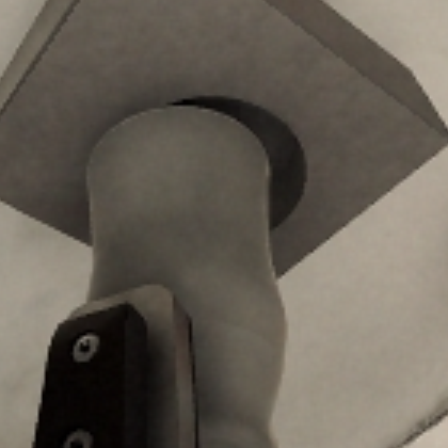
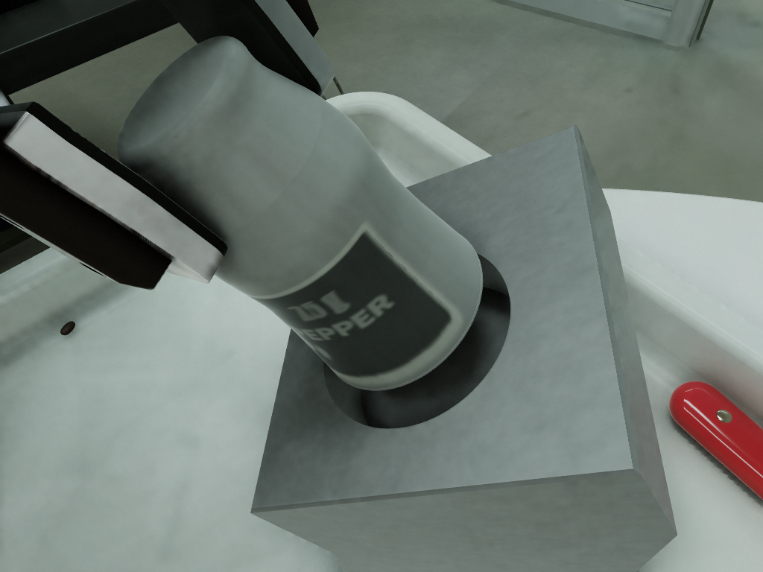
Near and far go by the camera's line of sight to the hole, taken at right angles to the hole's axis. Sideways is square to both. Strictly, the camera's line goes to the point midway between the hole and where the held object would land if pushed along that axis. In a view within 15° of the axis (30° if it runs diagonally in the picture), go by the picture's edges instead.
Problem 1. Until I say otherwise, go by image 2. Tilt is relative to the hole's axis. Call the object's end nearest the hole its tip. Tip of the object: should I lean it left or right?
Left.

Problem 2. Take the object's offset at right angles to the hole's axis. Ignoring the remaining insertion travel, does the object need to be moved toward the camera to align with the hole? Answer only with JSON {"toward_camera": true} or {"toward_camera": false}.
{"toward_camera": true}
